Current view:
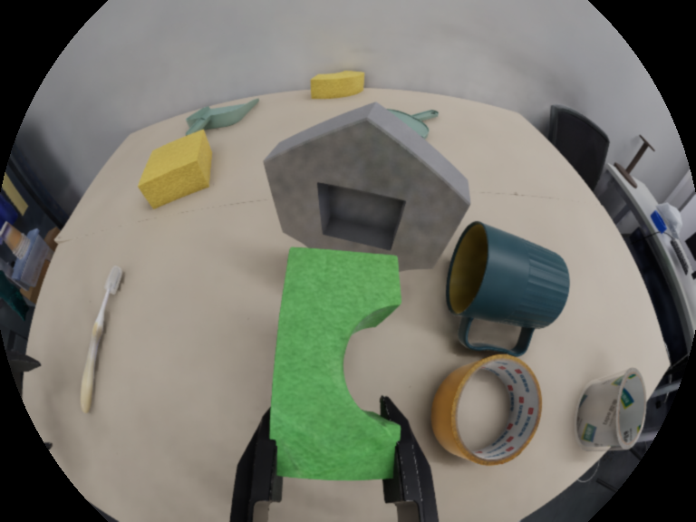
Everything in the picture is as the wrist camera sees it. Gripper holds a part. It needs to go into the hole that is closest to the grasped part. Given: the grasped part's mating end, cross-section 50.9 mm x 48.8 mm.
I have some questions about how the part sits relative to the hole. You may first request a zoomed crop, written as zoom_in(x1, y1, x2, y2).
zoom_in(130, 130, 520, 520)
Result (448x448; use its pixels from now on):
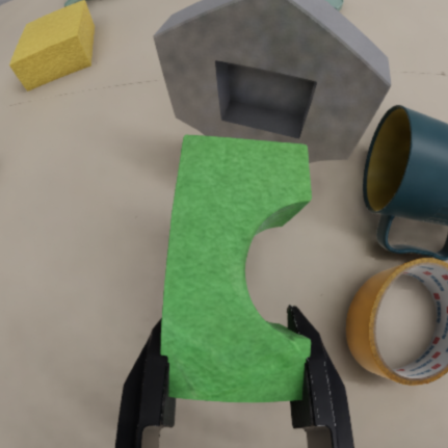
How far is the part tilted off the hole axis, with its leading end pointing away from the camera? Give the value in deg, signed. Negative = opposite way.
-2
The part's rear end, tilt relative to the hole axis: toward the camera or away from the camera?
Away
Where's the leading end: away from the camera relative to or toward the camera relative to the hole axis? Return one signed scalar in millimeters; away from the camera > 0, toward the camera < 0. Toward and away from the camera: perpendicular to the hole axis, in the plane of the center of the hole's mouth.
0.3
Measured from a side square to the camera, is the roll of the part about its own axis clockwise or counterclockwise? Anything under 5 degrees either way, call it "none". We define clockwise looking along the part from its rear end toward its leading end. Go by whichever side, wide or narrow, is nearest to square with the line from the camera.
none
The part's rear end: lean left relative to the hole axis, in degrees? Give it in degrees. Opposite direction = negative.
-14
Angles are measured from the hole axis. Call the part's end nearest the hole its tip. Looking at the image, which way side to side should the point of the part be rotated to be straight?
Right
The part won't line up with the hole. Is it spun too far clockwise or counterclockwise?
It's spun 5° too far clockwise.
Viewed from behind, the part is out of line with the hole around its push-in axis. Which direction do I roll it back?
Counterclockwise
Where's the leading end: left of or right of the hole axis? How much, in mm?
0.1 mm left
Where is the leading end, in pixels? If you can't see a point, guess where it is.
x=241, y=163
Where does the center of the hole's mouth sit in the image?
x=262, y=103
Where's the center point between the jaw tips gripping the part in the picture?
x=231, y=306
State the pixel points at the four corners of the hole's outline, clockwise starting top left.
x=215, y=60, x=317, y=81, x=300, y=139, x=220, y=120
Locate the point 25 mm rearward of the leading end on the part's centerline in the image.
x=238, y=215
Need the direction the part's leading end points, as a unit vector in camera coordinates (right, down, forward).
[0.04, -0.88, 0.46]
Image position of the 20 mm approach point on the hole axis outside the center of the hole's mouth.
x=252, y=131
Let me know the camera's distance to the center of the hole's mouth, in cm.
15.5 cm
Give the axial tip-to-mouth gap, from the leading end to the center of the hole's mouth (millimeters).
39.4
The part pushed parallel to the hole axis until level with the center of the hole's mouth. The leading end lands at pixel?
x=261, y=103
